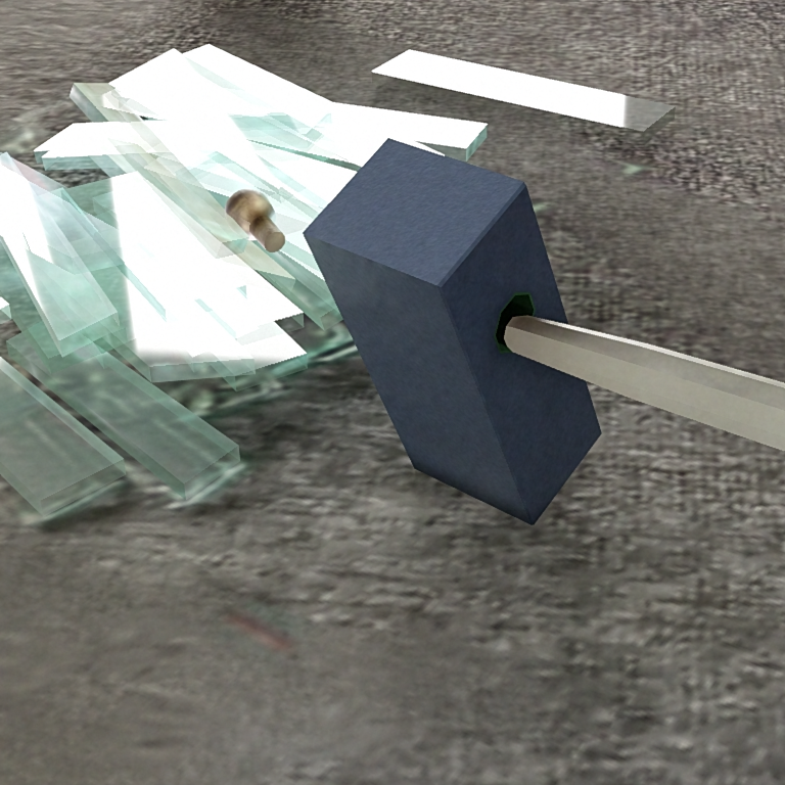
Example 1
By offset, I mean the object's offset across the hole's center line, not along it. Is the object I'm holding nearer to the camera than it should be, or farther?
It's nearer than it should be.
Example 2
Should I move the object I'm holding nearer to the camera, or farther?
I should move it farther.
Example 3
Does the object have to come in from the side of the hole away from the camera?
No
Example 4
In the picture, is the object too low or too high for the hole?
It's too low in the picture.
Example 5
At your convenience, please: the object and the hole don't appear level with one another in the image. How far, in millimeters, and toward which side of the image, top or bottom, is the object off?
Toward the bottom, 2 mm
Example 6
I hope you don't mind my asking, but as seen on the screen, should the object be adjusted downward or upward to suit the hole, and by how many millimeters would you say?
Upward, 2 mm
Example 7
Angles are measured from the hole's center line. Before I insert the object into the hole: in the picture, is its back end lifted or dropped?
Lifted
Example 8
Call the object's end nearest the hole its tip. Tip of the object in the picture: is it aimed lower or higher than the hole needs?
lower
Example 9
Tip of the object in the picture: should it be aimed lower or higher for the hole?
higher
